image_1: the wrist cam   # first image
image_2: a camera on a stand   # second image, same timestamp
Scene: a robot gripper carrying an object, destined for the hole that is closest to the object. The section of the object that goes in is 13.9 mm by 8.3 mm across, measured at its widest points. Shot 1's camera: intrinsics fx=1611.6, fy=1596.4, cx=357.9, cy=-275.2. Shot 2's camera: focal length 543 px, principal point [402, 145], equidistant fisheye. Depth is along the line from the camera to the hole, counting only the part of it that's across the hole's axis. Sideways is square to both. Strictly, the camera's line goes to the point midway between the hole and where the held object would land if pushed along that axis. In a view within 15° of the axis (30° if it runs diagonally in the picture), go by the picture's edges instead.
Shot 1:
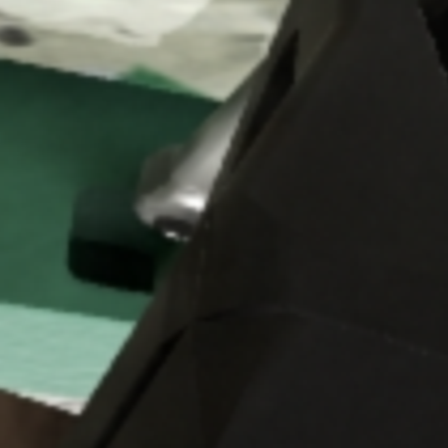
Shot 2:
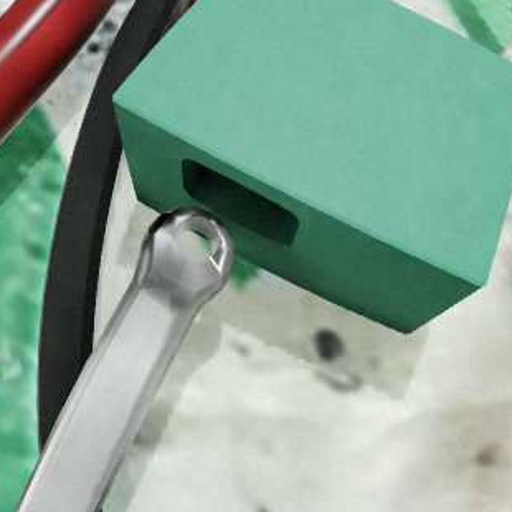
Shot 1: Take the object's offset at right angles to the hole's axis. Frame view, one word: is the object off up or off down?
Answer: up

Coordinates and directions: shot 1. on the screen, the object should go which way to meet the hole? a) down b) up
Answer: a

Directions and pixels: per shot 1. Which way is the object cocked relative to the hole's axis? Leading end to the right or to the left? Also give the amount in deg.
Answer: 0°

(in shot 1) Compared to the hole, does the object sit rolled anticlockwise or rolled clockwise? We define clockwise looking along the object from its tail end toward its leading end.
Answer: Clockwise
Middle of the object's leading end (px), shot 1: [172, 211]
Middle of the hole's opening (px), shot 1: [140, 240]
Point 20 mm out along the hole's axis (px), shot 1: [189, 194]
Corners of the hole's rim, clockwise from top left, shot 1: [77, 178], [212, 202], [204, 302], [63, 281]
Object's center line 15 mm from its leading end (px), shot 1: [210, 174]
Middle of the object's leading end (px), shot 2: [209, 218]
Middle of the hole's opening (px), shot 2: [237, 204]
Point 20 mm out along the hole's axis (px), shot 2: [171, 321]
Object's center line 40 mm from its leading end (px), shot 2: [84, 452]
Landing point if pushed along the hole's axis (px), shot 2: [217, 204]
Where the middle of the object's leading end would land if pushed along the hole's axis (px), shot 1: [166, 217]

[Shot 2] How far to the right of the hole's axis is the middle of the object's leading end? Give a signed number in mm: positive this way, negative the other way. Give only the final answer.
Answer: -2.6

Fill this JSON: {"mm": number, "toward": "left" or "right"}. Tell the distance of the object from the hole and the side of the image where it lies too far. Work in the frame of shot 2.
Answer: {"mm": 2.6, "toward": "left"}

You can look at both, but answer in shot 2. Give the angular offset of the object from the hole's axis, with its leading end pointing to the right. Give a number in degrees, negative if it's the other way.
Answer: 0
